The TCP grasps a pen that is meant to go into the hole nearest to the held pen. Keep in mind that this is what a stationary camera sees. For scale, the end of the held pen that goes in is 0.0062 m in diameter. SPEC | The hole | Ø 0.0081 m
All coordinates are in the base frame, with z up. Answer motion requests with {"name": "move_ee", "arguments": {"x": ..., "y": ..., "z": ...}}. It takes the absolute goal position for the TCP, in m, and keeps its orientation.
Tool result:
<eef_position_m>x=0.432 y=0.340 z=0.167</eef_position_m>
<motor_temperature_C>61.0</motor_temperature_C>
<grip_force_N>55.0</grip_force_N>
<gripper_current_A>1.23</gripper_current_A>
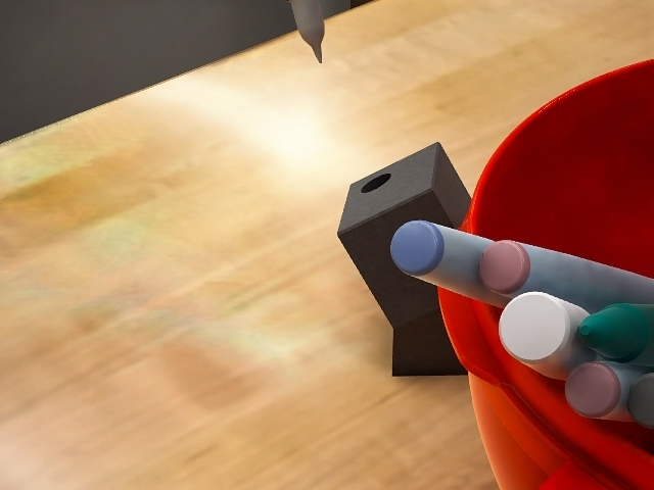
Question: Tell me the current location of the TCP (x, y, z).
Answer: x=0.432 y=0.340 z=0.167
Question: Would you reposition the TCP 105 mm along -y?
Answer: {"name": "move_ee", "arguments": {"x": 0.432, "y": 0.235, "z": 0.167}}
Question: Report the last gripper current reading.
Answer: 1.23 A
